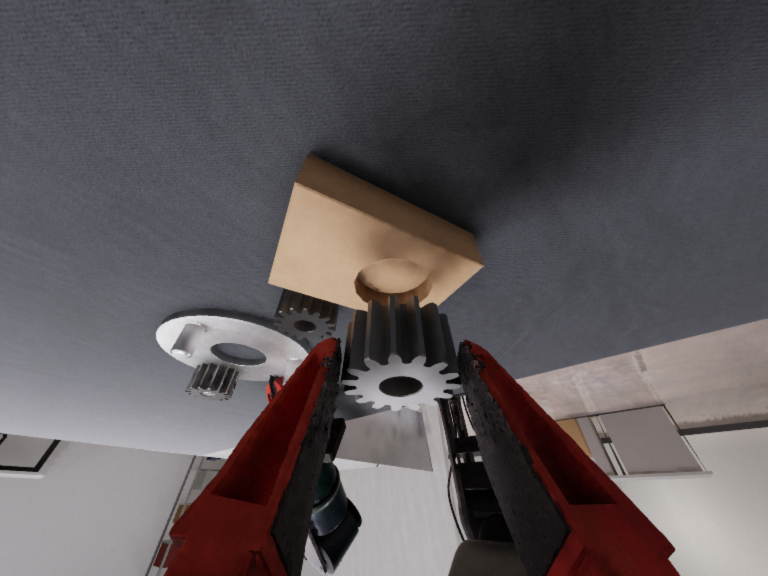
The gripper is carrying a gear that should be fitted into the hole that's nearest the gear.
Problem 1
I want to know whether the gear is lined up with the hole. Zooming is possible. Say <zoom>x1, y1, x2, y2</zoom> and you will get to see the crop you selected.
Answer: <zoom>280, 180, 610, 510</zoom>
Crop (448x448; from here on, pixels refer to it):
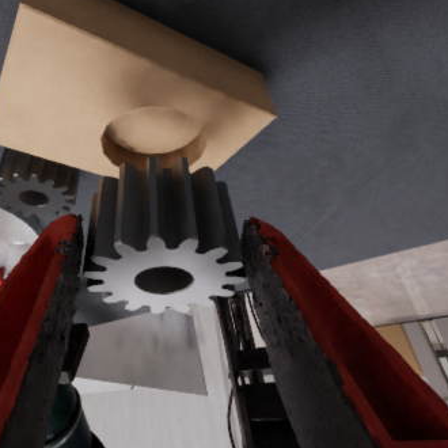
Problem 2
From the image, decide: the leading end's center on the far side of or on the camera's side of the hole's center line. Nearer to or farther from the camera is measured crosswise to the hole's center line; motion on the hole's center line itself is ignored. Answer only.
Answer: camera's side
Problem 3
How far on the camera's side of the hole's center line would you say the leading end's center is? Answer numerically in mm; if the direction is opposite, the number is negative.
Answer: 15
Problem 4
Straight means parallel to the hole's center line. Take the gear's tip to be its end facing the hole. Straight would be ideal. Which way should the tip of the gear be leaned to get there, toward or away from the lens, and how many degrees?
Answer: Toward the lens, 6°
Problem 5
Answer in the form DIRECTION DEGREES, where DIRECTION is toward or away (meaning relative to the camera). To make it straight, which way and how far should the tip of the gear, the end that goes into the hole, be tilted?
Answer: toward 6
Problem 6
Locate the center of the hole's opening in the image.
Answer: x=153, y=145
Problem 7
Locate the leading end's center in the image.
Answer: x=160, y=202
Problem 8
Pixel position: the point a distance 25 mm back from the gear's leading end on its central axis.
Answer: x=163, y=279
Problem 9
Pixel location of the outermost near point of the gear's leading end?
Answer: x=159, y=154
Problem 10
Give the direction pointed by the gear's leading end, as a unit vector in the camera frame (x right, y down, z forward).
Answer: [0.01, -0.68, 0.73]
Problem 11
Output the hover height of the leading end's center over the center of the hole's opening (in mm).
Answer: 37 mm
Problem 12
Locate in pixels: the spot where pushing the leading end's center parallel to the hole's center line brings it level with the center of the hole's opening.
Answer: x=157, y=119
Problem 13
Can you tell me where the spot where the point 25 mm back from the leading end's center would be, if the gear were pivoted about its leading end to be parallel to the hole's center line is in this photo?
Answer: x=163, y=283
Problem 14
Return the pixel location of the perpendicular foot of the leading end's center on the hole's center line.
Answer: x=155, y=225
